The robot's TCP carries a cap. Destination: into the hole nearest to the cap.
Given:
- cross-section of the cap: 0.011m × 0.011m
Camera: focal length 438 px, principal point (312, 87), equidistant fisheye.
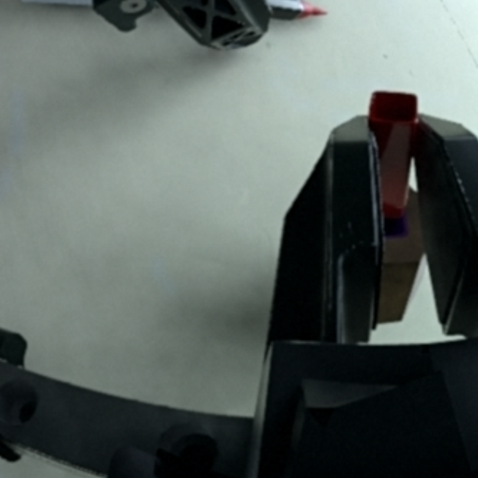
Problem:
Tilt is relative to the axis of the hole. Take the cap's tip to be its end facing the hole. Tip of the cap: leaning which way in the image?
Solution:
Right
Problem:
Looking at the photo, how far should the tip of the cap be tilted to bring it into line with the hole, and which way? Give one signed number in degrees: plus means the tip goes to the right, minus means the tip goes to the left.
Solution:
-2°
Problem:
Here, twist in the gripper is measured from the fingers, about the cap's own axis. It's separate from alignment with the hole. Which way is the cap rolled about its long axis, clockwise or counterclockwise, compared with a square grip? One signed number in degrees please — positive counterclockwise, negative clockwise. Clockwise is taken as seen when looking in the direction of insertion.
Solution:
-10
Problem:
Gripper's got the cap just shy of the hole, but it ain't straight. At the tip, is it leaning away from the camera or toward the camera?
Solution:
Away
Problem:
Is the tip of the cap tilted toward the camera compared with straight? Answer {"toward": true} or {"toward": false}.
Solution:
{"toward": false}
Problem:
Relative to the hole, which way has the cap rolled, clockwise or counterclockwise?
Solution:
Clockwise
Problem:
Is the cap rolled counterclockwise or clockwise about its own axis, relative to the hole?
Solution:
Clockwise
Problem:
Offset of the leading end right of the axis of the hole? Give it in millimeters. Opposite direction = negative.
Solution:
0.6
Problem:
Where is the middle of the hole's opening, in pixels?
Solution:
(381, 218)
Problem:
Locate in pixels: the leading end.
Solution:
(385, 204)
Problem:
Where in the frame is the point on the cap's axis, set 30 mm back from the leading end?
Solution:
(392, 123)
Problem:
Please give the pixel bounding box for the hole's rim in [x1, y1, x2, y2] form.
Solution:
[358, 201, 405, 236]
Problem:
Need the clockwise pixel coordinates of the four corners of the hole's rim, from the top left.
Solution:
(358, 203), (399, 201), (405, 234), (361, 236)
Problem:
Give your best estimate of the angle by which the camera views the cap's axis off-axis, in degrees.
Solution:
38°
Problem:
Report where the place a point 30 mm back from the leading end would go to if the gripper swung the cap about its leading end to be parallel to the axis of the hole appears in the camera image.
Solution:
(397, 117)
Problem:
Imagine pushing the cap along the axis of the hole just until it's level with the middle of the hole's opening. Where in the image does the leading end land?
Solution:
(383, 219)
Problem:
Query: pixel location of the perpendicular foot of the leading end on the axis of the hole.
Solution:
(383, 203)
